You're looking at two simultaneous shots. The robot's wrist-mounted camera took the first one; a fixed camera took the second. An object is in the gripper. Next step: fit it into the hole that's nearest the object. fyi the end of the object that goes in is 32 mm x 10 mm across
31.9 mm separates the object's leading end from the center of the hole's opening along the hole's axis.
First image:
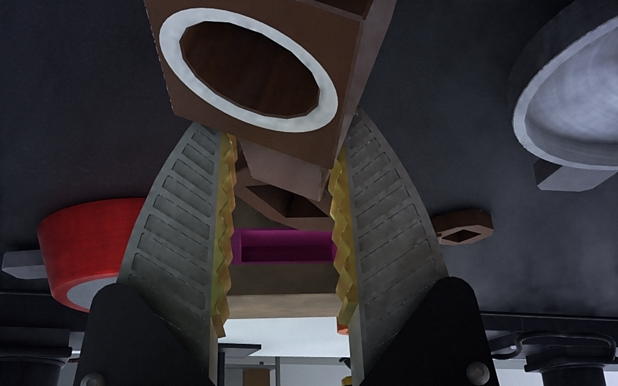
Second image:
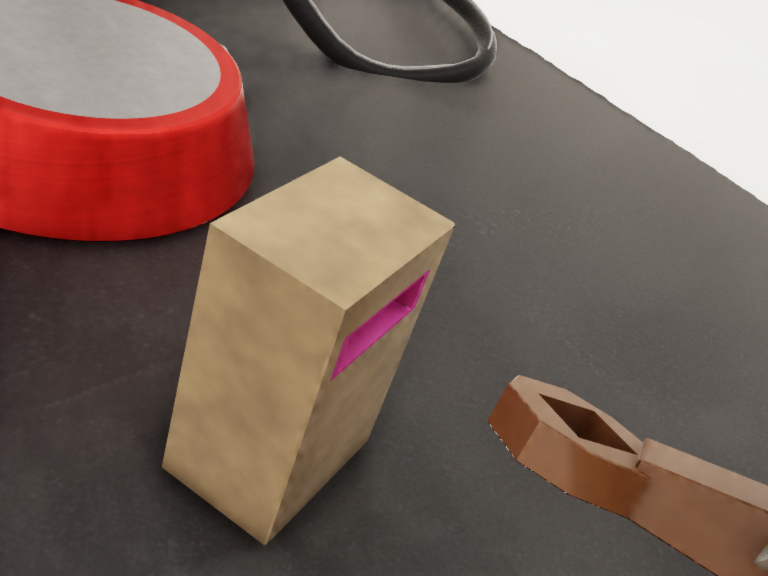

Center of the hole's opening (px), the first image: (288, 245)
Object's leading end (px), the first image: (291, 210)
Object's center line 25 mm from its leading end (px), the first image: (294, 174)
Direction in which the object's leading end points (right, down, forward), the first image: [-0.06, 0.39, 0.92]
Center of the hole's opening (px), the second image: (383, 321)
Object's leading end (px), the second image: (502, 397)
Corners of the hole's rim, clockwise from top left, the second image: (350, 336), (424, 275), (410, 309), (337, 373)
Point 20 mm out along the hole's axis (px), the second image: (456, 368)
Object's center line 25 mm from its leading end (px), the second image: (604, 461)
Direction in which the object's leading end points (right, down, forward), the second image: [-0.82, -0.50, 0.27]
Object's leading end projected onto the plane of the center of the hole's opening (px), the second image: (384, 321)
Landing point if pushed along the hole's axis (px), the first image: (287, 244)
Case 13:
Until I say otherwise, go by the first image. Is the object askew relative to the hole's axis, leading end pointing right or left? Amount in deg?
0°
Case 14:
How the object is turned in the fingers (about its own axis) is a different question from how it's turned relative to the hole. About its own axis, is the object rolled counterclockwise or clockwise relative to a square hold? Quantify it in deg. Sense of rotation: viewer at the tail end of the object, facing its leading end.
22° clockwise
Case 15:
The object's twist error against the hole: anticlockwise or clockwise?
The twist error is clockwise.
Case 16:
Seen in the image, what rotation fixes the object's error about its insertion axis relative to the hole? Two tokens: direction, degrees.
anticlockwise 22
